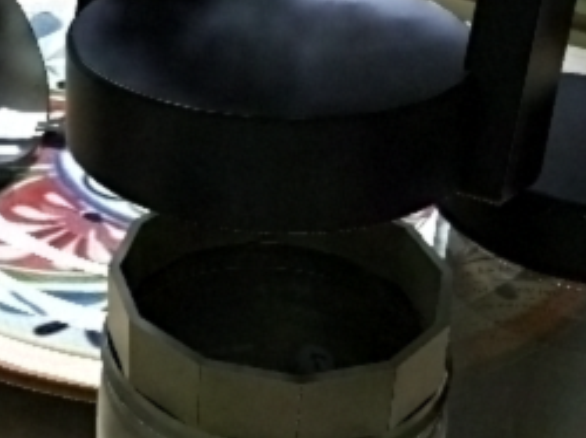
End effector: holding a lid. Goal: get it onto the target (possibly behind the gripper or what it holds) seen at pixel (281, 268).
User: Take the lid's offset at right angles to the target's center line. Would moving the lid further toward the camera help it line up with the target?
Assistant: Yes
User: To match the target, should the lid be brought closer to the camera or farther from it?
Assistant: Closer
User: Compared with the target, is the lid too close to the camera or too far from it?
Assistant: Too far
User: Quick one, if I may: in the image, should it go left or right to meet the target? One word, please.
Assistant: right
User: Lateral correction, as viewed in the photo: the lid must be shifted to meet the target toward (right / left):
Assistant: Right
